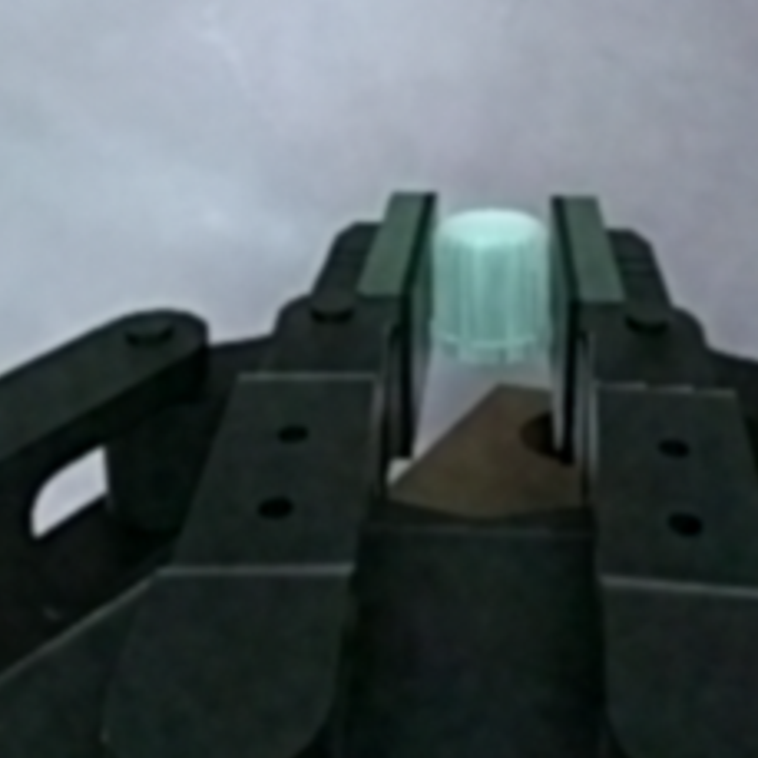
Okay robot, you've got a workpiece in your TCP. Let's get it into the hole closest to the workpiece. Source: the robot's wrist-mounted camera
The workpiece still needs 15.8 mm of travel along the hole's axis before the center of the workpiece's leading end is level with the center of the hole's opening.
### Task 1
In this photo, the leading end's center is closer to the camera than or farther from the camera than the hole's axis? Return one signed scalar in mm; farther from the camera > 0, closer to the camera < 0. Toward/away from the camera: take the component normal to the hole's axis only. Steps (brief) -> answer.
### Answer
Leading end at (491, 338), hole at (580, 433)
Gap along the axis ≈ 15.8 mm
Pushed straight in, it lands at (496, 444)
Its miss has a component of 9.8 px closer to the camera
Scale that way ≈ 2.99 px/mm
Offset = 9.8 / 2.99 = 3.3 mm
=> -3.3
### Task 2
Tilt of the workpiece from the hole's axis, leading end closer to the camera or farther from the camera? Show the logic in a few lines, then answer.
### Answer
If it were straight, the workpiece would be seen about 71° from end-on
It's seen about 67° from end-on
Its tail end leans 71 - 67 = 4° closer to the camera, so its leading end points farther from the camera
=> Farther
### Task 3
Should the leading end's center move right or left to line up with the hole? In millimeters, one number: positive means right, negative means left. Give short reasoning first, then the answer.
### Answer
Leading end at (491, 338), hole at (580, 433)
Gap along the axis ≈ 15.8 mm
Pushed straight in, it lands at (496, 444)
Its miss has a component of 84.5 px left
Scale that way ≈ 6.9 px/mm
Offset = 84.5 / 6.9 = 12.2 mm
=> 12.2
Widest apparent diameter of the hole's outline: 126 px
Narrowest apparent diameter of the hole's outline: 54 px
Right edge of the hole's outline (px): (644, 431)
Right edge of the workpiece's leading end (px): (553, 338)
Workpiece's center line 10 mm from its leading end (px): (490, 271)
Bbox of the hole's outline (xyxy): [517, 407, 644, 461]
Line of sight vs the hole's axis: 66°
